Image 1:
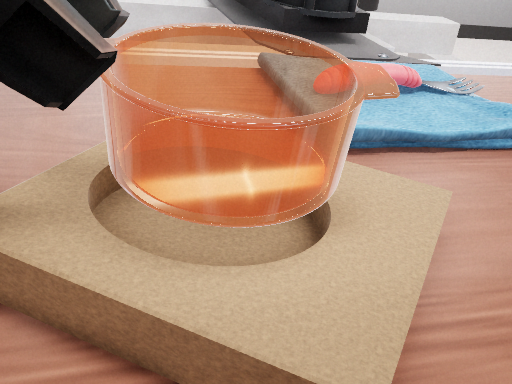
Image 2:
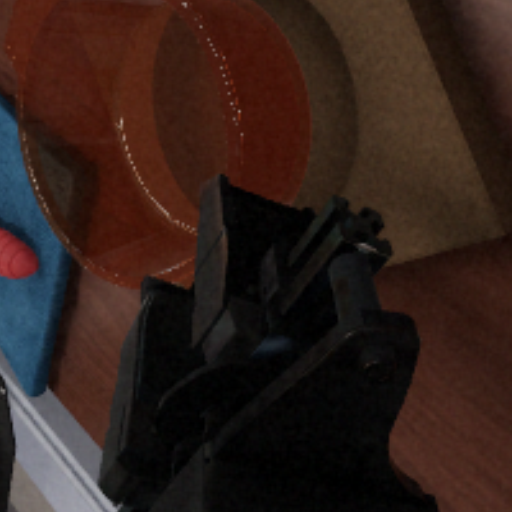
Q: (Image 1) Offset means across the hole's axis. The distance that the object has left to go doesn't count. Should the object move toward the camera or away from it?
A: toward

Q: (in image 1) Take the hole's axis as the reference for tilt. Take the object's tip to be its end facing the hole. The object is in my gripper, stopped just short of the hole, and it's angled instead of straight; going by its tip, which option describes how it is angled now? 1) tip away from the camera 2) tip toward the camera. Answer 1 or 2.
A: 1

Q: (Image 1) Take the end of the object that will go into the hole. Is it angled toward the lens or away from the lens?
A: Away from the lens

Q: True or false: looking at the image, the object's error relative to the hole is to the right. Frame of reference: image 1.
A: True

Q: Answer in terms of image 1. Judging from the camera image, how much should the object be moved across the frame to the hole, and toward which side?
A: 3.5 mm toward the left

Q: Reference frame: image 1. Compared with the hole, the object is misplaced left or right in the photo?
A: Right
